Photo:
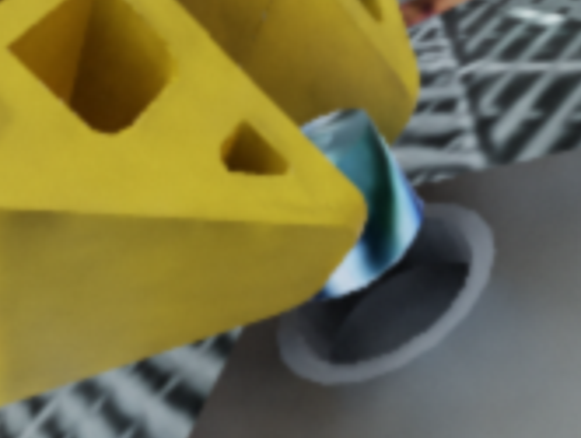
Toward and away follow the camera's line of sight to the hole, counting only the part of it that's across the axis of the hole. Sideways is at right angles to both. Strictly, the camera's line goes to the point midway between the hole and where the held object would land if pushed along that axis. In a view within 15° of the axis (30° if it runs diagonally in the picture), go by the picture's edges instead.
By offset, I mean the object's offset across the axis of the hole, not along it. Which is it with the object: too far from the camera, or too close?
Too far from the camera, 1.8 mm.
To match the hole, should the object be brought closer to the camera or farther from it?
Closer
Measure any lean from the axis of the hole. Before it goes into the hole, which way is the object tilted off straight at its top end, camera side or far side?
Far side
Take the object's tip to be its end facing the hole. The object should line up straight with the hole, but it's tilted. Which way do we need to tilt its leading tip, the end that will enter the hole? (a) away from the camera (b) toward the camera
a
